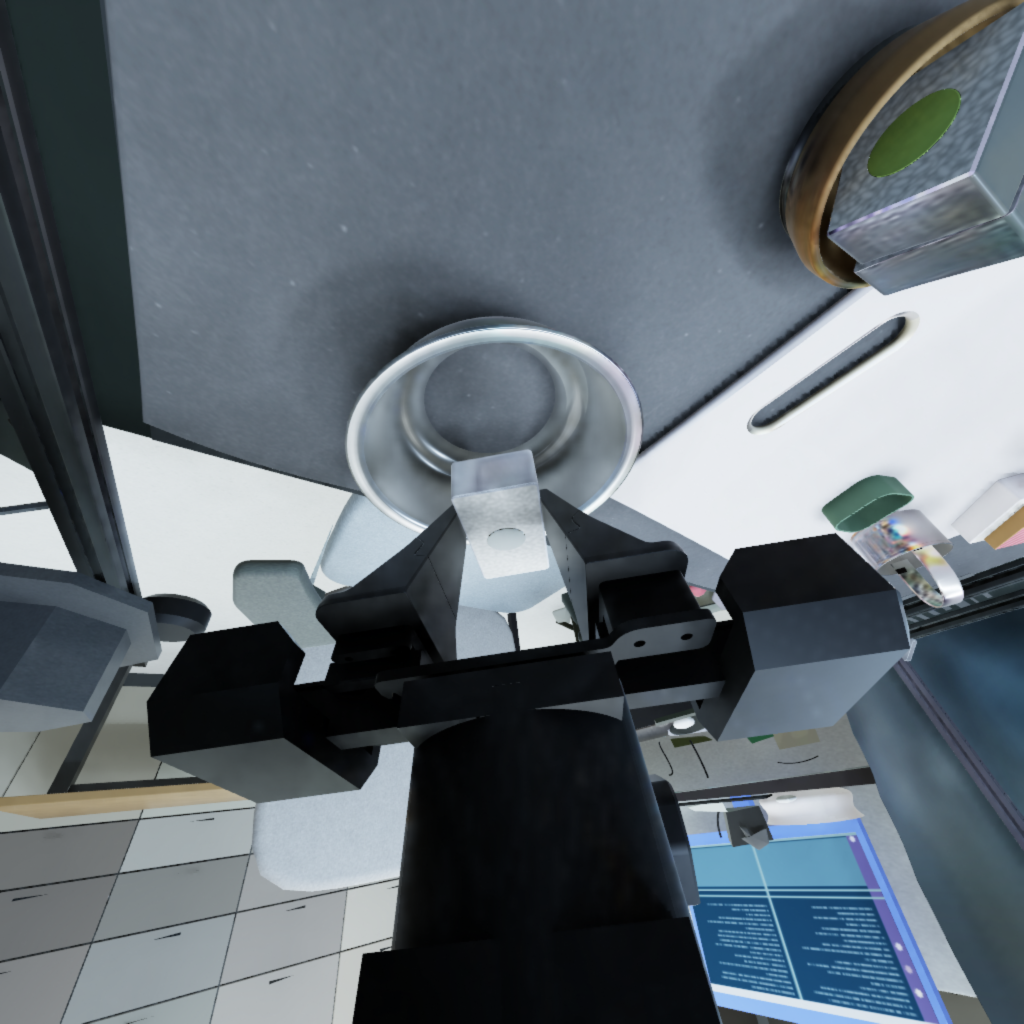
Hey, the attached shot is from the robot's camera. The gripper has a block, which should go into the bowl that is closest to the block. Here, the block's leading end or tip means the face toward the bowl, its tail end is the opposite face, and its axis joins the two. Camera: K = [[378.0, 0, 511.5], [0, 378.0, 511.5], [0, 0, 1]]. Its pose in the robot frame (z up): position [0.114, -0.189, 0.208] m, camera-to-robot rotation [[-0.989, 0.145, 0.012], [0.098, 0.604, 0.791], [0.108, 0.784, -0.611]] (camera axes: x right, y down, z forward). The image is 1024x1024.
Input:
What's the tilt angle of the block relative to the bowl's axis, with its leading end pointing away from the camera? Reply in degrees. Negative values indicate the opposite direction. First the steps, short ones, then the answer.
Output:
Leading end at (503, 505)
20 mm back along its center line: (507, 537)
If it were straight, that would be at (507, 537)
The difference has a component of 0.2 px toward the camera
At about 1.18 px/mm, that's 0.2 / 1.18 = 0.2 mm
Its tail end leans asin(0.2 / 20) = 1° that way, so its leading end points away from the camera
Final answer: +1
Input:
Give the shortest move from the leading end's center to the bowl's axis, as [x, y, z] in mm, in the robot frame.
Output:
[-0.7, -26.6, 0.0]
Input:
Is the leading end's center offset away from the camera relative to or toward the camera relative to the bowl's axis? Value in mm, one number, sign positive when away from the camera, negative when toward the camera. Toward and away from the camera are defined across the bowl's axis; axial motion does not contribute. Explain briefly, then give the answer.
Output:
Leading end at (503, 505), bowl at (497, 465)
Gap along the axis ≈ 1.7 mm
Pushed straight in, it lands at (503, 502)
Its miss has a component of 37.0 px away from the camera
Scale that way ≈ 1.39 px/mm
Offset = 37.0 / 1.39 = 26.6 mm
Final answer: +26.6
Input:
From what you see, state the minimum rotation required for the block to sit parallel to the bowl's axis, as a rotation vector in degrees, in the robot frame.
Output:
[-1, 0, 0]
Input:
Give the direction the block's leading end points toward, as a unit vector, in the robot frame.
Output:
[0.00, 0.01, -1.00]
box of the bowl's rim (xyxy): [358, 340, 630, 540]
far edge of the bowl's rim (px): (506, 538)
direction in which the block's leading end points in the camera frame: [-0.10, -0.78, 0.62]
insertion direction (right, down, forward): [-0.11, -0.78, 0.61]
